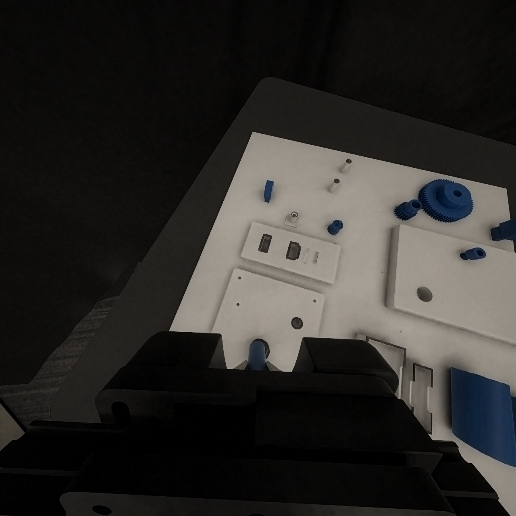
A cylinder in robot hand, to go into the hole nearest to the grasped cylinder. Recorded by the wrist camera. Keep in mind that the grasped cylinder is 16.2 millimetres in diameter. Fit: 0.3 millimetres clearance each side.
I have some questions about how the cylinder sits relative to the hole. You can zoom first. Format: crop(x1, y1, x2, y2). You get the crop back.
crop(200, 300, 300, 400)
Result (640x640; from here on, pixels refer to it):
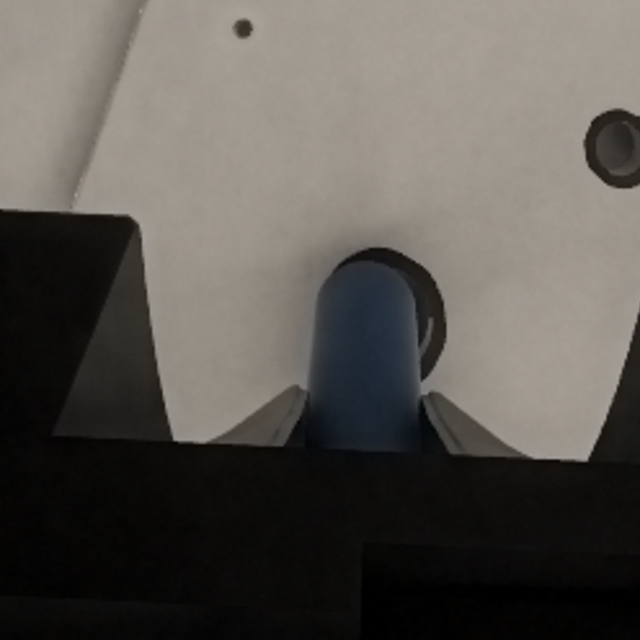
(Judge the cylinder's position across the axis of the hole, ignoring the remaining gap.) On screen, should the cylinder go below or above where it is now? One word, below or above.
below
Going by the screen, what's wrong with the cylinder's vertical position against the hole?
It's high
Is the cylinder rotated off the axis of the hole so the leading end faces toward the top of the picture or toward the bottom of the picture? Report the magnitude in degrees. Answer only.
Up, 15°
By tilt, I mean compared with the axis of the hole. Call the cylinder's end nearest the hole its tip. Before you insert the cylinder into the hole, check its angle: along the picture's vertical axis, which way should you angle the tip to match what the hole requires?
Down
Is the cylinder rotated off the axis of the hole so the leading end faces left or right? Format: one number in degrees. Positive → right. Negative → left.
0
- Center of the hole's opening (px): [380, 322]
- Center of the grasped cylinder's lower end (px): [365, 309]
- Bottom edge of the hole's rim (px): [380, 382]
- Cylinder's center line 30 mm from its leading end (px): [362, 430]
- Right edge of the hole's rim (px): [432, 322]
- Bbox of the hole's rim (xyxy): [328, 265, 432, 381]
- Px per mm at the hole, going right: 6.1
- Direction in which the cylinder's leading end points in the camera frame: [0.01, 0.02, 1.00]
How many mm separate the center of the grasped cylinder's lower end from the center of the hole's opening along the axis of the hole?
Unclear from nearly end-on: probably 0 to 14 mm. A side view would help.
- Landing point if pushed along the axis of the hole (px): [365, 302]
